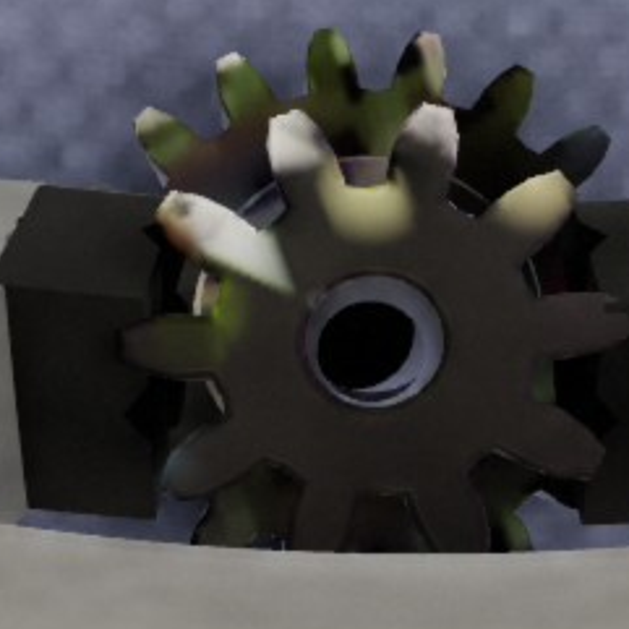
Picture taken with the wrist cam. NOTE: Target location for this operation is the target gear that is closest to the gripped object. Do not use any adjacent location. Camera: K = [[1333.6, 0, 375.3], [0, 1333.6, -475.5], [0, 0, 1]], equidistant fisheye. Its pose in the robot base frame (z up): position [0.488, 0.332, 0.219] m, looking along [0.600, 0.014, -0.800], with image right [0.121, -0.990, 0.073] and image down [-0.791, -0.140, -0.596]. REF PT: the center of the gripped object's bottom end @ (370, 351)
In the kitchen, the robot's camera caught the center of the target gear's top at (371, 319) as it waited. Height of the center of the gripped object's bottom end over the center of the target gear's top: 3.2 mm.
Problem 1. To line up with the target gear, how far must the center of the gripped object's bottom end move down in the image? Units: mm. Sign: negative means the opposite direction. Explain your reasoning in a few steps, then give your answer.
Leading end at (370, 351), target gear at (371, 319)
Gap along the axis ≈ 3.2 mm
Pushed straight on, it lands at (367, 352)
Its miss has a component of 33.2 px down in the image
Scale that way ≈ 12.26 px/mm
Offset = 33.2 / 12.26 = 2.7 mm
Answer: -2.7
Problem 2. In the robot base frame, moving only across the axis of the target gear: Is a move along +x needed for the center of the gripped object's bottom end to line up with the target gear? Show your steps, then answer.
Move right ≈ 0.3 mm, along [0.12, -0.99, 0.00]
Move down in the image ≈ -2.7 mm, along [-0.99, -0.12, 0.00]
x: 0.3 × 0.12 + -2.7 × -0.99 = 2.7 mm
Answer: Yes
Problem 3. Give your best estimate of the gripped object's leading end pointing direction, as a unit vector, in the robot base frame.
[0.00, -0.06, -1.00]
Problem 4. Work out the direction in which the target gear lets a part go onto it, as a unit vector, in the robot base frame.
[0.00, 0.00, -1.00]
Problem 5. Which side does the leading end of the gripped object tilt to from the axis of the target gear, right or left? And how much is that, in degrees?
Right, 4°
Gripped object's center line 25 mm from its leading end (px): (373, 340)
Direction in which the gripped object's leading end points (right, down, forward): [-0.01, 0.60, 0.80]
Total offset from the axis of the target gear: 2.7 mm
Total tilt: 4°
